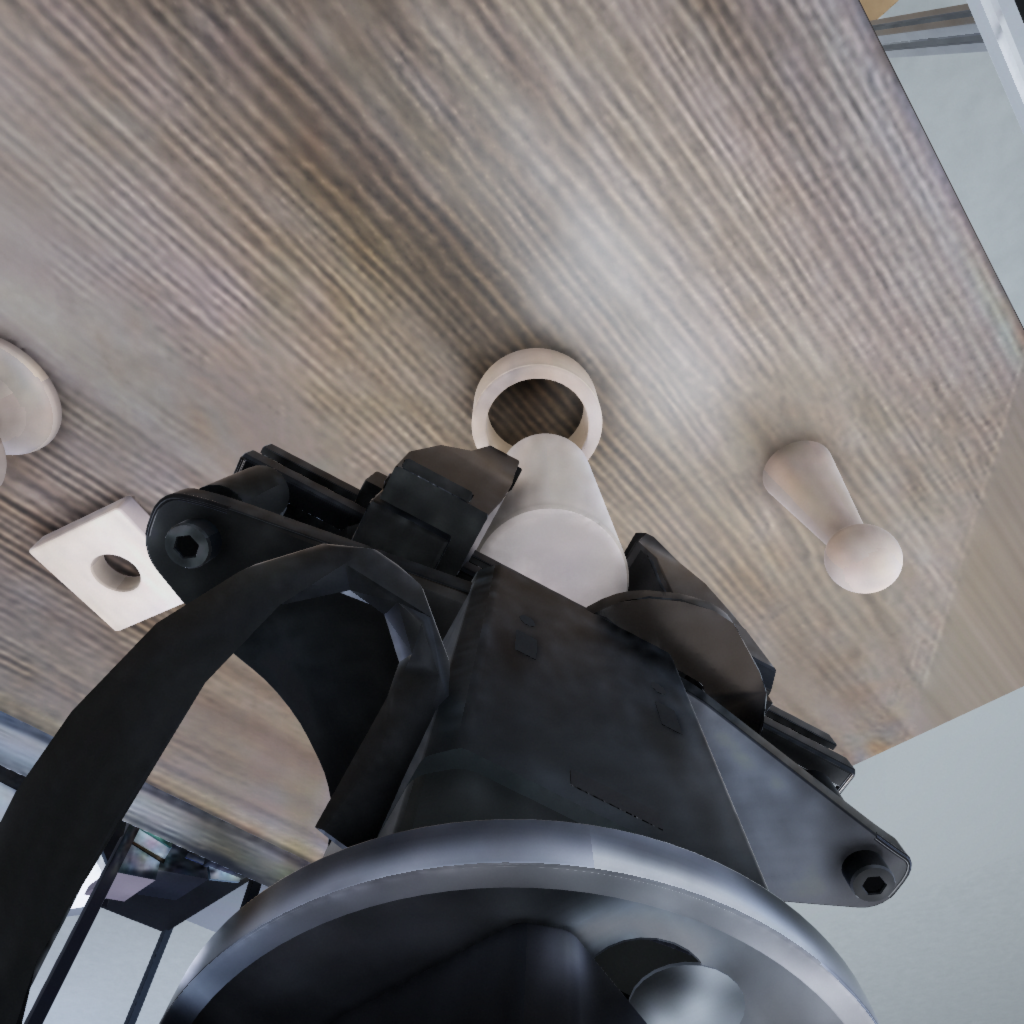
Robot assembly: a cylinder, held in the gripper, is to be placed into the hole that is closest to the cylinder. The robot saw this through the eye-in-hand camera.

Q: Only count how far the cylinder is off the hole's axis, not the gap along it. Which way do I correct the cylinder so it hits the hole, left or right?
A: left

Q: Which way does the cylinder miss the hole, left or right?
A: right

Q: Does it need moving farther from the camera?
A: No.

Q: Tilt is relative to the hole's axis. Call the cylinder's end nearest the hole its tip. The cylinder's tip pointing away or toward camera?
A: away

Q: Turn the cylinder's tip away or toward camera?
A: toward

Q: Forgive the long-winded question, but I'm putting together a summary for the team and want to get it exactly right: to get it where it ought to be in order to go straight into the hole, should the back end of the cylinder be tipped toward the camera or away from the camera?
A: Away
